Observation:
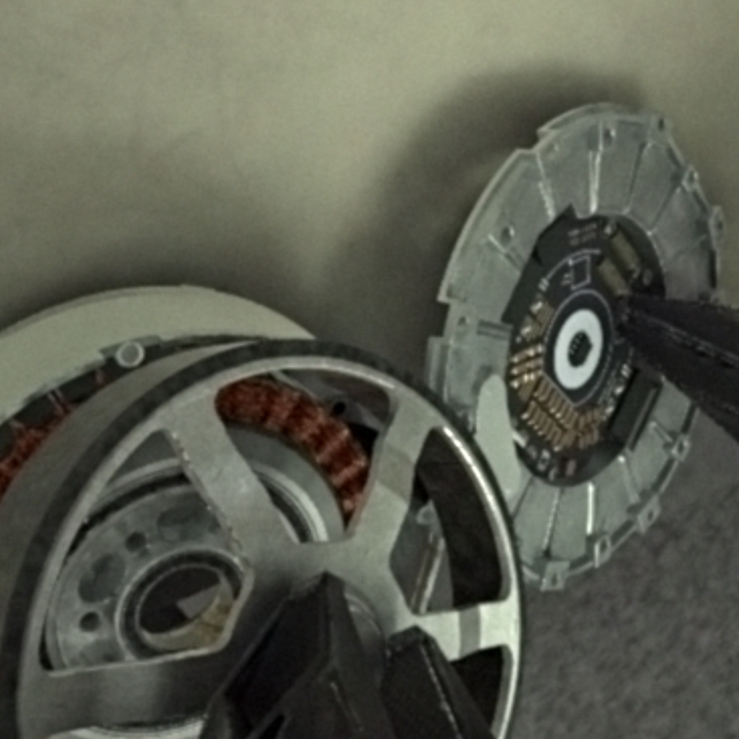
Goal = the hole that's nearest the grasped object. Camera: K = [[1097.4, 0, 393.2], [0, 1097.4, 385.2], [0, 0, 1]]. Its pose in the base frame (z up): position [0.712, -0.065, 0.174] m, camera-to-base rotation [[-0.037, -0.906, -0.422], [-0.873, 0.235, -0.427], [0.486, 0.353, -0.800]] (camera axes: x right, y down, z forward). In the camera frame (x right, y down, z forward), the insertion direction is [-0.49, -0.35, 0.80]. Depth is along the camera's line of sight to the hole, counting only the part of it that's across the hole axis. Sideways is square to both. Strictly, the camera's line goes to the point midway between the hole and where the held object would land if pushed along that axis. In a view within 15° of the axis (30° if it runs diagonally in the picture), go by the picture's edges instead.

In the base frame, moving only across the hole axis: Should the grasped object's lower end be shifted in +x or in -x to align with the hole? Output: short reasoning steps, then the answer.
Move right ≈ -1.4 mm, along [0.34, -0.94, 0.00]
Move away from the camera ≈ 2.3 mm, along [-0.94, -0.34, 0.00]
x: -1.4 × 0.34 + 2.3 × -0.94 = -2.6 mm
So: -x
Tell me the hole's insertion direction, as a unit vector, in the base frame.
[0.00, 0.00, -1.00]
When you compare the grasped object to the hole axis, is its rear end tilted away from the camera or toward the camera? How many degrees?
toward, 14°
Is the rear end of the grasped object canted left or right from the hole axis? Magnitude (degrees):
right, 21°
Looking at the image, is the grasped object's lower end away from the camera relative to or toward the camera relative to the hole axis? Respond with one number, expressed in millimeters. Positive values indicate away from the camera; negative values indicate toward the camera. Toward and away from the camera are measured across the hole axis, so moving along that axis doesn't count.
-2.3
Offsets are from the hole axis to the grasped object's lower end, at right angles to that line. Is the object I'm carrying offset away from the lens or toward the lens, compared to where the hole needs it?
It's offset toward the lens.
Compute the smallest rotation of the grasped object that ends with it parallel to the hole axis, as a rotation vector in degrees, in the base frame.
[-15, -19, 0]
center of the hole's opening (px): (185, 609)
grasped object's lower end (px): (210, 630)
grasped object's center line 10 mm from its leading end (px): (247, 639)
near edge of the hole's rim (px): (164, 577)
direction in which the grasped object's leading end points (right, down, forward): [-0.65, 0.04, 0.76]
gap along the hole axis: 11.0 mm
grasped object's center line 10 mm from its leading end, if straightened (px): (235, 667)
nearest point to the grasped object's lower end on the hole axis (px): (209, 646)
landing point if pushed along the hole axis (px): (186, 594)
